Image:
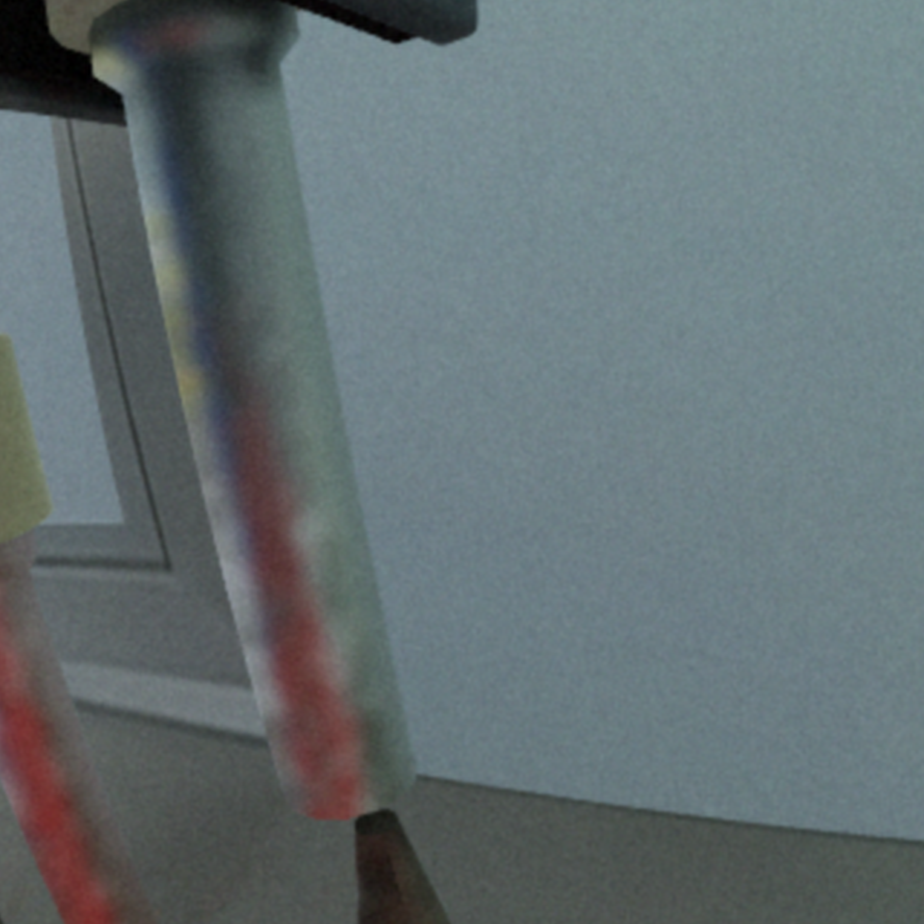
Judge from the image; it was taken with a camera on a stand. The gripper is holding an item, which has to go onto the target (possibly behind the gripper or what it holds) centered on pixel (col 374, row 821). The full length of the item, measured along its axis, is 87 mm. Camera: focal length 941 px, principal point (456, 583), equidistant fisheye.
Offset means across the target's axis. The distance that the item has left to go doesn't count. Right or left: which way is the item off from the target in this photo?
It's off to the left.

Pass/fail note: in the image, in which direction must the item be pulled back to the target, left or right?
Right

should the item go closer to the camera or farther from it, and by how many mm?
closer to the camera, 5 mm

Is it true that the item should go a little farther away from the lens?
No

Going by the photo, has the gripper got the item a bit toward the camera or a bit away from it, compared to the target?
A bit away from the camera, 5 mm.
